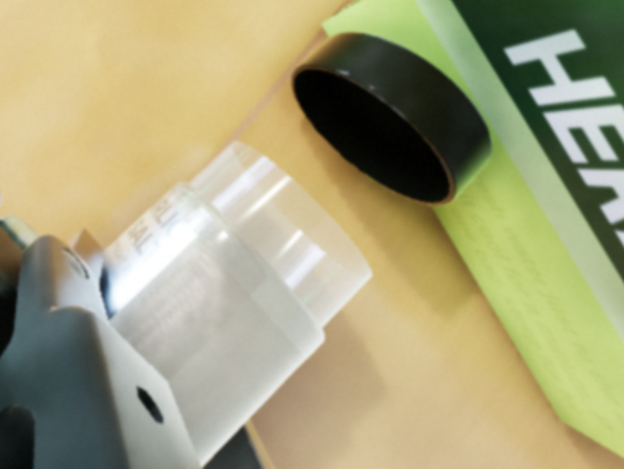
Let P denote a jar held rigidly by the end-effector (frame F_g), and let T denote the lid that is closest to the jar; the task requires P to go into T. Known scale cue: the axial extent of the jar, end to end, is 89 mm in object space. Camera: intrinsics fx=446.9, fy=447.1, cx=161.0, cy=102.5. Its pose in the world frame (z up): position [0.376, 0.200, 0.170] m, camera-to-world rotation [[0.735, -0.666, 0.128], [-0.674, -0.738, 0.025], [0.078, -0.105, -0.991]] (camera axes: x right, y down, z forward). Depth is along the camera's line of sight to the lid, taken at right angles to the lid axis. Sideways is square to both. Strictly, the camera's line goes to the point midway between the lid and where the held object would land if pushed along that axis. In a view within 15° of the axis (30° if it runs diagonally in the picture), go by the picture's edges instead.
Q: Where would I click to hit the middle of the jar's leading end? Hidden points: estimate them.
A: (294, 206)

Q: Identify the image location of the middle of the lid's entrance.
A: (362, 135)

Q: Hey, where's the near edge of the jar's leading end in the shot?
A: (308, 193)

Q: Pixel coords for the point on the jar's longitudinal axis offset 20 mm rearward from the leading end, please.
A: (230, 270)

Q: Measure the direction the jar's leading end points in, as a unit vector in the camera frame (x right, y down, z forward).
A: [0.74, -0.66, 0.12]

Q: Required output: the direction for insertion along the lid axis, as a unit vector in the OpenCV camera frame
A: [0.74, -0.67, 0.12]

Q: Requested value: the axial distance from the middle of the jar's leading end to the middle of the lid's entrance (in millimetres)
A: 24.8

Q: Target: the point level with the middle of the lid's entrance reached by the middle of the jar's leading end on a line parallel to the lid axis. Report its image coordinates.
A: (370, 131)

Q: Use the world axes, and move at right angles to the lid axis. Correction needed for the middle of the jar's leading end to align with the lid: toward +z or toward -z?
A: -z

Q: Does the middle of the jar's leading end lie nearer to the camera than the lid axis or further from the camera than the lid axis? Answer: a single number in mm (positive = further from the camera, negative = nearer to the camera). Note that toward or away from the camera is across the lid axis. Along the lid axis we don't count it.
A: -5.2

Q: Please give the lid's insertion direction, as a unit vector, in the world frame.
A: [1.00, 0.00, 0.01]

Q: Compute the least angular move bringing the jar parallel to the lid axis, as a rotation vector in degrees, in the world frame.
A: [0, 0, 0]
